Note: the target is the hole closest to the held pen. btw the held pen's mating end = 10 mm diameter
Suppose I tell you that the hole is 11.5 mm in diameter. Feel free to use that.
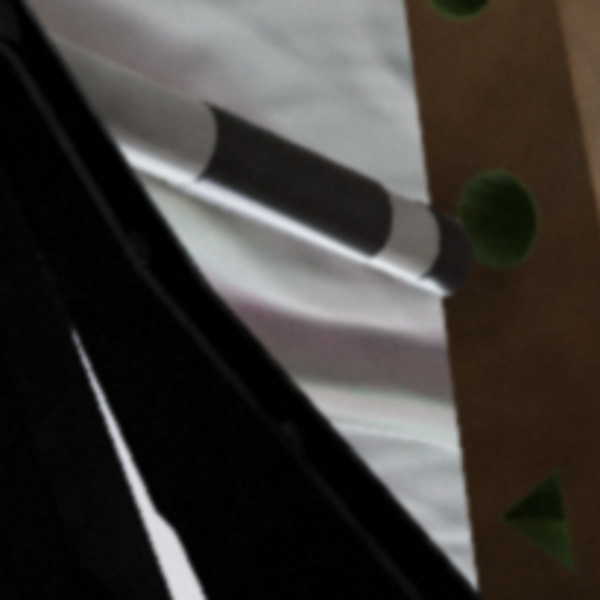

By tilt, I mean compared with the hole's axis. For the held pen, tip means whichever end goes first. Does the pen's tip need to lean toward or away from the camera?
It needs to lean away from the camera.
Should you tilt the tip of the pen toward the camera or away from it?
away
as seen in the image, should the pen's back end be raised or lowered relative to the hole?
it should be lowered.
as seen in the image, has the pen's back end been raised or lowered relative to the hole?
it's been raised.
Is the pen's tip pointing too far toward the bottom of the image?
Yes
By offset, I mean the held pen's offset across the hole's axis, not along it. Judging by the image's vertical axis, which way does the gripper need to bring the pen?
Up
